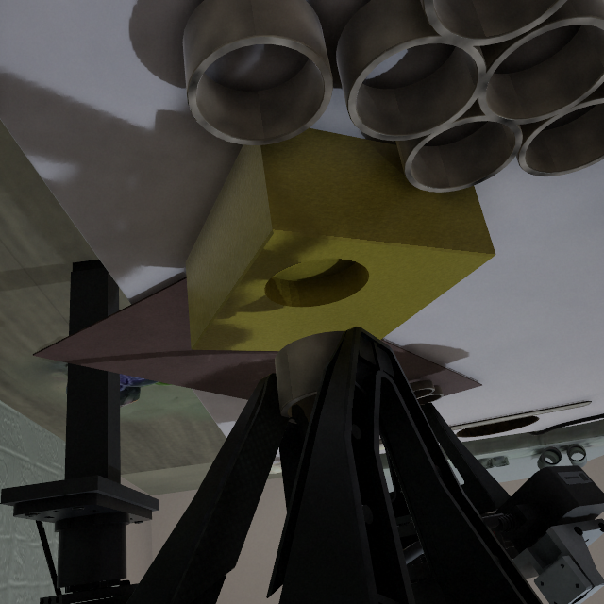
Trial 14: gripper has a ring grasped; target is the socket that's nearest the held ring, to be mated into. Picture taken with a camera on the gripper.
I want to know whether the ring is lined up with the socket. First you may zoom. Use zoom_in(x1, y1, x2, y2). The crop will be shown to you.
zoom_in(250, 190, 470, 410)
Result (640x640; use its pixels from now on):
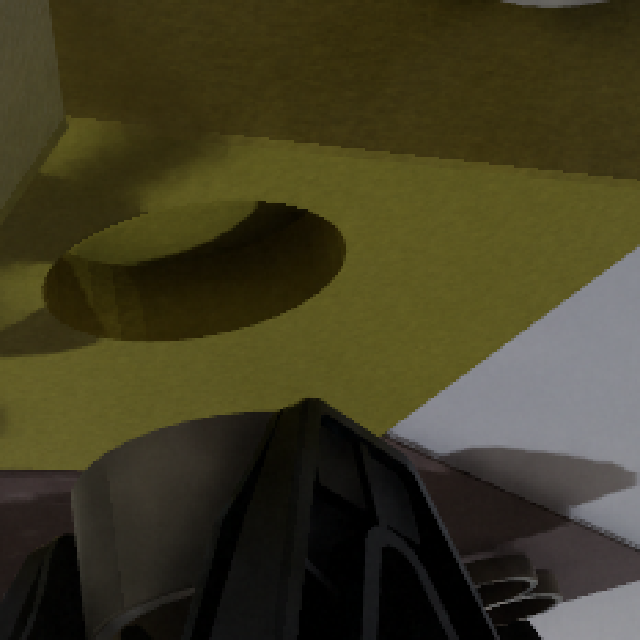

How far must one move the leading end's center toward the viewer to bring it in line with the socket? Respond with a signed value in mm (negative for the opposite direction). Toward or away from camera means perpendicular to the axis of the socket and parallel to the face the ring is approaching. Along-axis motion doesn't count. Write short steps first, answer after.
Leading end at [225, 482], socket at [194, 276]
Gap along the axis ≈ 17.7 mm
Pushed straight in, it lands at [193, 291]
Its miss has a component of 14.0 px away from the viewer
Scale that way ≈ 4.96 px/mm
Offset = 14.0 / 4.96 = 2.8 mm
Final answer: +2.8

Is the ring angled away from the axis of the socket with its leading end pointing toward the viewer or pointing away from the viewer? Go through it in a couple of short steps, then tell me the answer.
If it were straight, the ring would be seen about 72° from end-on
It's seen about 66° from end-on
Its back end leans 72 - 66 = 6° toward the viewer, so its leading end points away from the viewer
Final answer: Away

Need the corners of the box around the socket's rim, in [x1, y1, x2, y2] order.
[42, 200, 345, 341]

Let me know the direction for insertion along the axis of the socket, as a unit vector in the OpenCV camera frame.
[-0.14, -0.90, 0.41]

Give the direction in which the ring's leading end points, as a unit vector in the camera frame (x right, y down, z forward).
[-0.12, -0.86, 0.49]
